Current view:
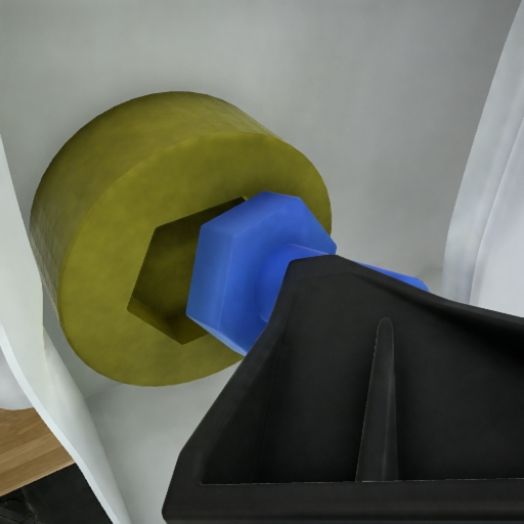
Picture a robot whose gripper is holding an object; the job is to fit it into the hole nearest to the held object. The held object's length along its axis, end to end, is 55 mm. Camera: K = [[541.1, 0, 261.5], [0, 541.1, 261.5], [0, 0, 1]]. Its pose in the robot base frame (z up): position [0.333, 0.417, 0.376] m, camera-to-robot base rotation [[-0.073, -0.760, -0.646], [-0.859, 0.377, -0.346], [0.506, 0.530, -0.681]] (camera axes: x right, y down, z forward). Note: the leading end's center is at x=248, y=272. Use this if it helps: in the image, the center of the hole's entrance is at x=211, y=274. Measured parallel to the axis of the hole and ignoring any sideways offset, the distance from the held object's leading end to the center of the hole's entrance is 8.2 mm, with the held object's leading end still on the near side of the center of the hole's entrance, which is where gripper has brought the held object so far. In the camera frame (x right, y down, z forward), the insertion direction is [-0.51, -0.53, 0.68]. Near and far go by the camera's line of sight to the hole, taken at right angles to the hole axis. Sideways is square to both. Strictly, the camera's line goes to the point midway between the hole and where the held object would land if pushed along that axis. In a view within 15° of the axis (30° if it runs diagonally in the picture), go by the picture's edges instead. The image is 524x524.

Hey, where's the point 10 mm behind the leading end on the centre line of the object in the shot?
x=272, y=280
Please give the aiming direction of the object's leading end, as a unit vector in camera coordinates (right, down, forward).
[-0.69, -0.22, 0.69]
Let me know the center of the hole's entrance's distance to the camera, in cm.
16.6 cm
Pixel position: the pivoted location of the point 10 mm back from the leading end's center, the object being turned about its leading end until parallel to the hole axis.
x=265, y=291
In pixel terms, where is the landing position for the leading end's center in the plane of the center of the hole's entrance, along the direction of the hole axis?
x=235, y=257
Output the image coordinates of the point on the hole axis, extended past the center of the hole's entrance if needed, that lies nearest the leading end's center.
x=224, y=290
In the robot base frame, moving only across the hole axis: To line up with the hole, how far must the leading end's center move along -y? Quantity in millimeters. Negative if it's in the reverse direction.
-8.5
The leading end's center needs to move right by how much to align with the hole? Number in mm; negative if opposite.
-8.9
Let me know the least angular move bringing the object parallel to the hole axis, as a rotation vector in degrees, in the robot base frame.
[-16, -13, 0]
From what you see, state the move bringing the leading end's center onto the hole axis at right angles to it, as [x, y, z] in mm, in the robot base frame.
[-2.7, 8.5, 0.0]
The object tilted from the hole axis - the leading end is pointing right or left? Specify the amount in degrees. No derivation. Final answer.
20 degrees left
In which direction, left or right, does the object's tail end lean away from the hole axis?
Right
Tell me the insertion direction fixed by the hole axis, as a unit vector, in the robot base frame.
[0.00, 0.00, -1.00]
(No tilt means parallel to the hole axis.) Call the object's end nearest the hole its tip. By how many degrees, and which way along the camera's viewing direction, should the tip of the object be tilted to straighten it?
6° toward the camera
